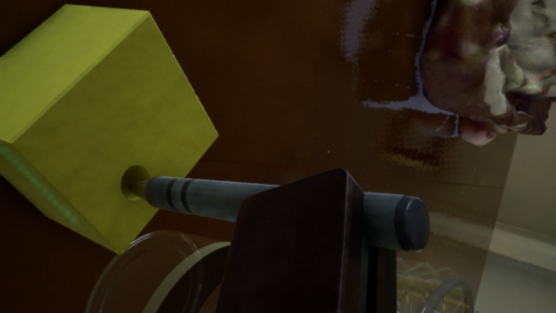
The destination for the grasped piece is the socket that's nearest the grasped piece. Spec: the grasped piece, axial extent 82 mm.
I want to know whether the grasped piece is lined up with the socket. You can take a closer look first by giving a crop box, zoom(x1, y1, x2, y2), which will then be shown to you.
zoom(70, 150, 210, 290)
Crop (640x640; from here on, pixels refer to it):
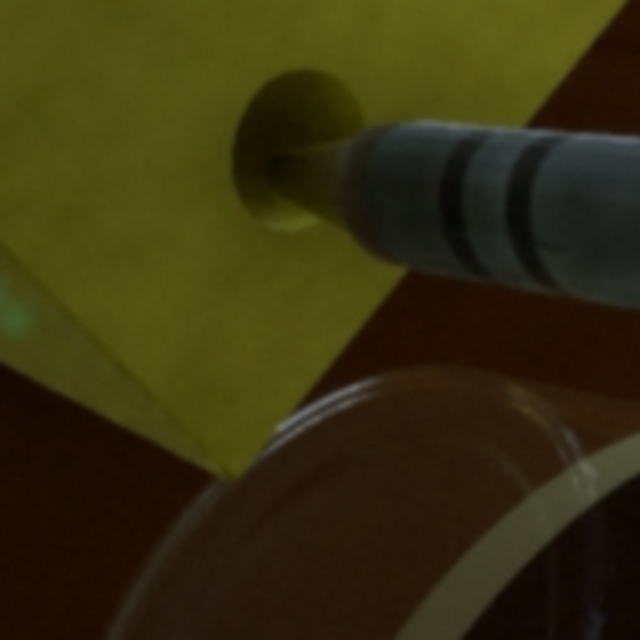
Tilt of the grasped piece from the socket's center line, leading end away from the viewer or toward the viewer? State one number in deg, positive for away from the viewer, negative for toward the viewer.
13
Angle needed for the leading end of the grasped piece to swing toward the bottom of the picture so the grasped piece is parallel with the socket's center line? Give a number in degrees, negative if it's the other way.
-8
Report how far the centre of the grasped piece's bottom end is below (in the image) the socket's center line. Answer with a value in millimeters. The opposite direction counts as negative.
1.8
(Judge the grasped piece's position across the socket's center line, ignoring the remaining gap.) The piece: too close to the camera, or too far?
Too close
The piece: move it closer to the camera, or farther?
Farther
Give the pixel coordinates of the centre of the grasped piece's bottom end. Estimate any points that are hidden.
(283, 176)
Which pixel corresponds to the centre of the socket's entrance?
(301, 147)
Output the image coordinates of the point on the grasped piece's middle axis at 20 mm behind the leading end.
(487, 197)
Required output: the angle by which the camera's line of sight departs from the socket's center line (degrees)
42
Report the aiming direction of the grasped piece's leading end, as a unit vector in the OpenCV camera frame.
[-0.71, -0.01, 0.70]
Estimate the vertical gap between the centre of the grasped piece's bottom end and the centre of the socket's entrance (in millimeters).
1.5
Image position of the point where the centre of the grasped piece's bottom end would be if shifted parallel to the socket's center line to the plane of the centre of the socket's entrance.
(267, 169)
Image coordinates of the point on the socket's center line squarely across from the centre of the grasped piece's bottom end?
(317, 154)
